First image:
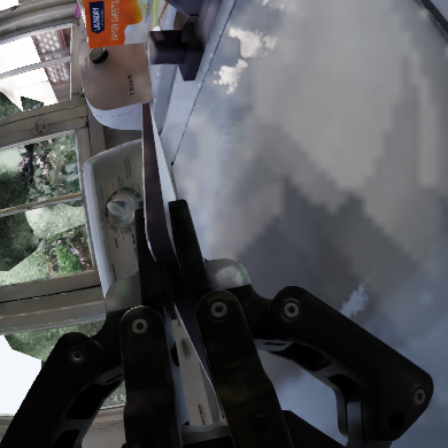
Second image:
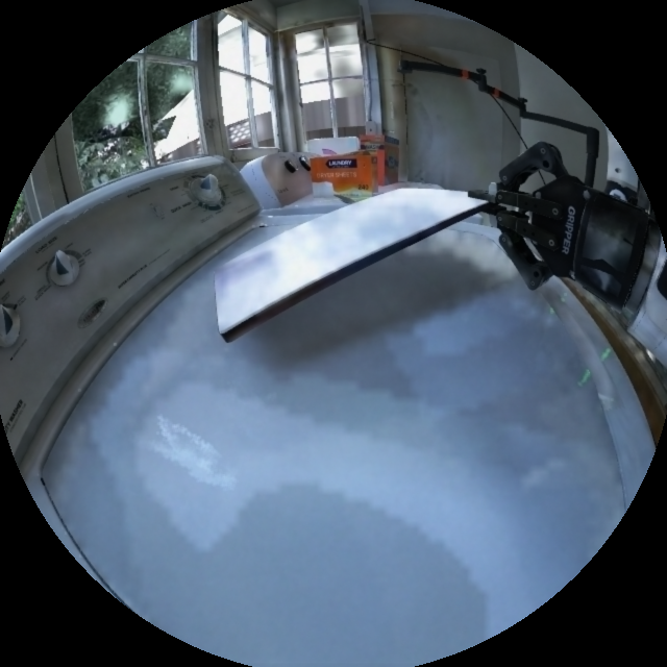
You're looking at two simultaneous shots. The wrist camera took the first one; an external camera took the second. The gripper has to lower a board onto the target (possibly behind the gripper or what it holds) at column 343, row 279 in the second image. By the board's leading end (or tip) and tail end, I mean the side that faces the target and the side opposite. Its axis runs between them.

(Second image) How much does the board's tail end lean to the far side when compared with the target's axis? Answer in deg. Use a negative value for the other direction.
1
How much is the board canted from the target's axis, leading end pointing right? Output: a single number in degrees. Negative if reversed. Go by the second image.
13
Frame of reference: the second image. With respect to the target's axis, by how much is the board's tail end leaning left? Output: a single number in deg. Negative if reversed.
13
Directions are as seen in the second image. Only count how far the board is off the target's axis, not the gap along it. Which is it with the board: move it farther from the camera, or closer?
Move it closer to the camera, 33.4 mm.
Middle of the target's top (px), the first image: [241, 313]
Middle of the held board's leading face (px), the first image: [197, 287]
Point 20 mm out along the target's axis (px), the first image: [221, 319]
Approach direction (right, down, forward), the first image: [0.96, -0.18, 0.20]
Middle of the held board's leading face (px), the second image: [356, 227]
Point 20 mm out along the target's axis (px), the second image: [342, 258]
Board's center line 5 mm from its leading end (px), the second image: [355, 222]
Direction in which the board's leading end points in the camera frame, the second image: [0.30, 0.73, 0.62]
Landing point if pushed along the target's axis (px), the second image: [358, 263]
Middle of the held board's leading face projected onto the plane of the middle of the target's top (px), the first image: [237, 277]
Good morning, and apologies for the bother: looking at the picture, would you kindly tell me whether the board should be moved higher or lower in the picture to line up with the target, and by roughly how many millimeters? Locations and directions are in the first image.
Lower, by 33.1 mm
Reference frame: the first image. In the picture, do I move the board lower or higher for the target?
Move it lower in the picture.
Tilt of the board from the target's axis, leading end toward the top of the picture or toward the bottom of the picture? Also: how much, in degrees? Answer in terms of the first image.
1° down
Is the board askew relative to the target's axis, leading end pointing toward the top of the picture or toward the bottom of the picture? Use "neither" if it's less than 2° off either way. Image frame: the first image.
neither
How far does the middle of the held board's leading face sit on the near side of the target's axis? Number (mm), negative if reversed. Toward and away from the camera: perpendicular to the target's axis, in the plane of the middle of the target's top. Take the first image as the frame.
14.6
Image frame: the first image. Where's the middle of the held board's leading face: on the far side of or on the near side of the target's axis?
Near side
